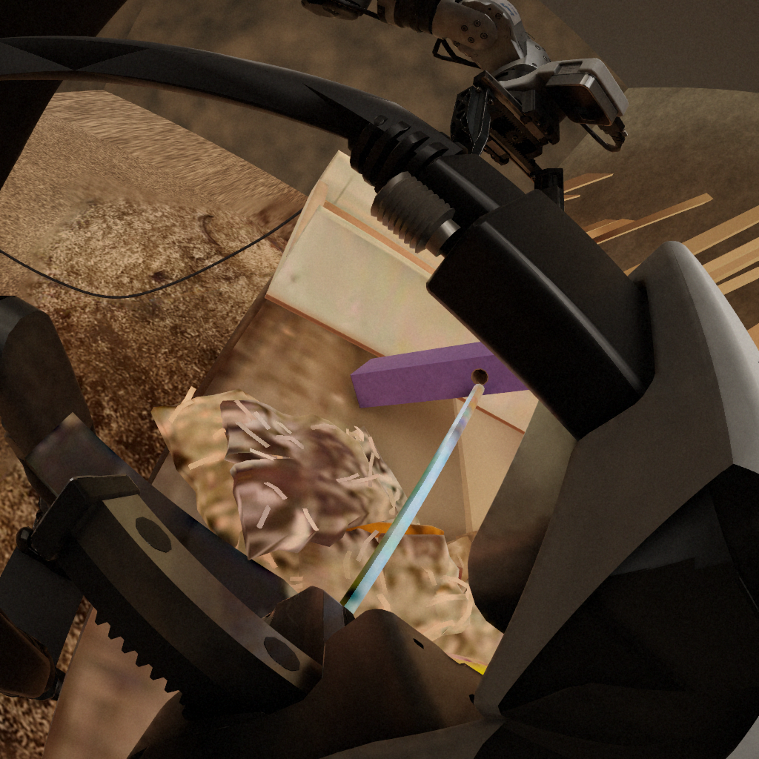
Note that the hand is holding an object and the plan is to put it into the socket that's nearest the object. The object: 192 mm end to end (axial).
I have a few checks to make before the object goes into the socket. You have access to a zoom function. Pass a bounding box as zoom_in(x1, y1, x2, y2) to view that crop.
zoom_in(430, 340, 530, 440)
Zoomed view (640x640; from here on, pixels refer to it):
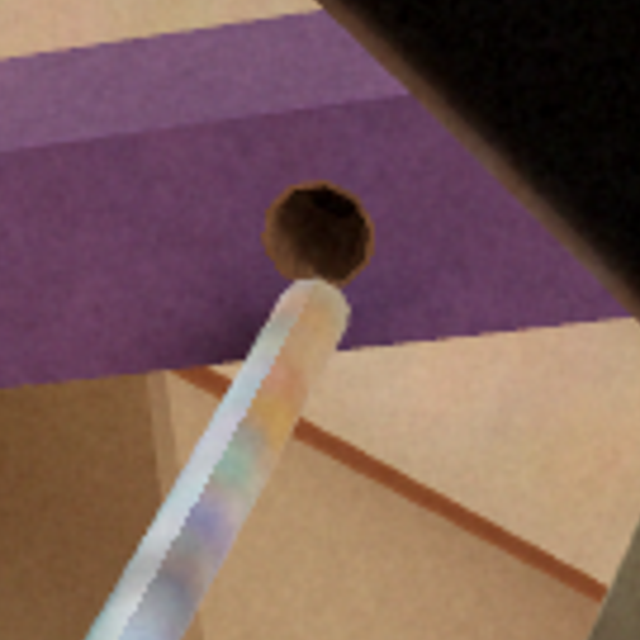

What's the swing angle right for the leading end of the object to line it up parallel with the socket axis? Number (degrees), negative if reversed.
-3

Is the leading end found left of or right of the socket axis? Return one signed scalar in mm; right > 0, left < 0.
2.4

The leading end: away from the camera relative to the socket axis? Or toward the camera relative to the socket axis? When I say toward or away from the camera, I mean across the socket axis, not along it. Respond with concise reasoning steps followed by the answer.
Leading end at (319, 302), socket at (318, 235)
Gap along the axis ≈ 1.9 mm
Pushed straight in, it lands at (322, 294)
Its miss has a component of 53.2 px away from the camera
Scale that way ≈ 10.1 px/mm
Offset = 53.2 / 10.1 = 5.3 mm
Answer: away

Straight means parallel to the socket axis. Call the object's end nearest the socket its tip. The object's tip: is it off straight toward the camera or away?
Toward, by 7°.

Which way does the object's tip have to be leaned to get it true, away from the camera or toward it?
Away

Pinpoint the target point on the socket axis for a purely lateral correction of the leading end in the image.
(315, 242)

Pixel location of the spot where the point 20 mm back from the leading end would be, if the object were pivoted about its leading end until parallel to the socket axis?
(284, 388)
